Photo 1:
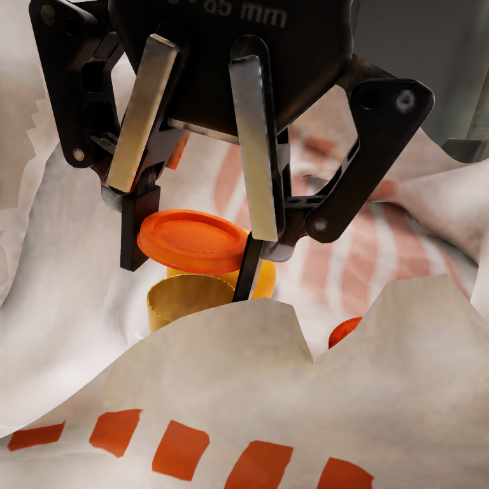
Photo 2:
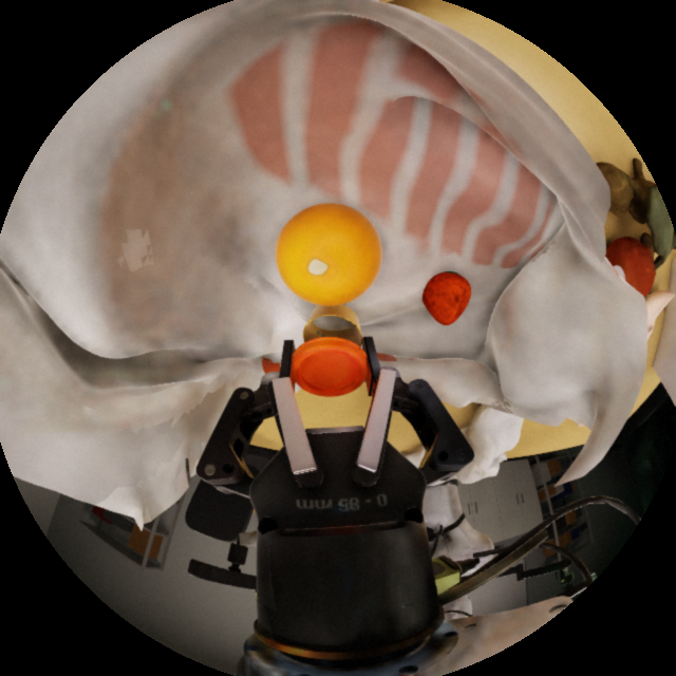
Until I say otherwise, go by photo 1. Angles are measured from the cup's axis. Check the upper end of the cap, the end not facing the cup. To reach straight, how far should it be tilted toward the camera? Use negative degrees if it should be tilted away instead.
-2°
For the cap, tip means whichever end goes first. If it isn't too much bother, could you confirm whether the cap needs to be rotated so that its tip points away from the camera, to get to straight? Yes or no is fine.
No
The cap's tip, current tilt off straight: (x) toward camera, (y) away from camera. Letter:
y
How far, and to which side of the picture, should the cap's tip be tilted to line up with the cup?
7° to the right
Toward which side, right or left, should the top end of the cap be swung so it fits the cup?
left
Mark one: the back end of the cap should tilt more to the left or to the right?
left
